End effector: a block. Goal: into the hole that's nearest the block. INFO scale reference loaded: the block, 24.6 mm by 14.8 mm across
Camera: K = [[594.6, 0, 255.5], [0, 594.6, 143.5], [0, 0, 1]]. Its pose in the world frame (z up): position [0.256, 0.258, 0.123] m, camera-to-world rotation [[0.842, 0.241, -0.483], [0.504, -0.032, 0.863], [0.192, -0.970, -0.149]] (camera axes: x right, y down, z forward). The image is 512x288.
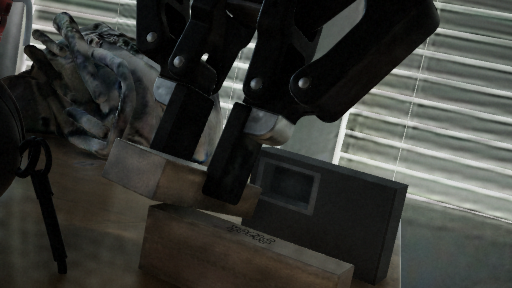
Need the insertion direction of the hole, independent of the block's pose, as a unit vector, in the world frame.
[0.00, 1.00, 0.00]

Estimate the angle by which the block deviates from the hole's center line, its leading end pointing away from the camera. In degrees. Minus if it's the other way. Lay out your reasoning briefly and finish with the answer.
Leading end at [234, 194]
50 mm back along its center line: [173, 178]
If it were straight, that would be at [164, 208]
The difference has a component of 12.2 px closer to the camera
At about 2.07 px/mm, that's 12.2 / 2.07 = 5.9 mm
Its rear end leans asin(5.9 / 50) = 7° that way, so its leading end points farther from the camera
Answer: 7

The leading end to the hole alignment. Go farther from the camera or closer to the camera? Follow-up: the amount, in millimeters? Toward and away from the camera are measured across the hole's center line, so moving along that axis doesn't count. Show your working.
Leading end at [234, 194], hole at [285, 185]
Gap along the axis ≈ 11.7 mm
Pushed straight in, it lands at [248, 192]
Its miss has a component of 38.3 px farther from the camera
Scale that way ≈ 1.88 px/mm
Offset = 38.3 / 1.88 = 20.4 mm
Answer: 20.4 mm closer

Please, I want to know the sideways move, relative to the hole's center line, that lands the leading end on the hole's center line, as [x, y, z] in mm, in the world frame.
[18.6, 0.0, 8.6]

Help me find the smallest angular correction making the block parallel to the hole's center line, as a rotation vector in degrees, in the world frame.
[14, 0, -1]

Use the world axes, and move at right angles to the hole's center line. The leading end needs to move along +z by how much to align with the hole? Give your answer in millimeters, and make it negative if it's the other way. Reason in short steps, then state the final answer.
Move down in the image ≈ 0.4 mm, along [0.44, 0.00, -0.90]
Move farther from the camera ≈ -20.4 mm, along [-0.90, 0.00, -0.44]
z: 0.4 × -0.9 + -20.4 × -0.44 = 8.6 mm
Answer: 8.6

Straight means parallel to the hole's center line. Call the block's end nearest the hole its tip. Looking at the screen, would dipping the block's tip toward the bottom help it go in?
No

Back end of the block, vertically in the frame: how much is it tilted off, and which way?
12°, up

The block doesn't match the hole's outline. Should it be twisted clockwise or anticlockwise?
anticlockwise

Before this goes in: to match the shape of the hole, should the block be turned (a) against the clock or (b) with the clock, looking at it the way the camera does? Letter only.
a

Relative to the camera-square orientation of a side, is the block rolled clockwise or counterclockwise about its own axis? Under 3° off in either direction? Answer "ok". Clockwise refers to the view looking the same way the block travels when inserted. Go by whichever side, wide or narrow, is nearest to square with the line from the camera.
Clockwise
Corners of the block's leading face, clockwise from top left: [219, 170], [263, 188], [251, 219], [207, 200]
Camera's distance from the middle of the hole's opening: 27.1 cm
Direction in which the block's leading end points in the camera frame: [0.43, 0.20, 0.88]
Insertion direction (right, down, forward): [0.50, -0.03, 0.86]
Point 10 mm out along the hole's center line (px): [275, 187]
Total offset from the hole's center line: 20.4 mm
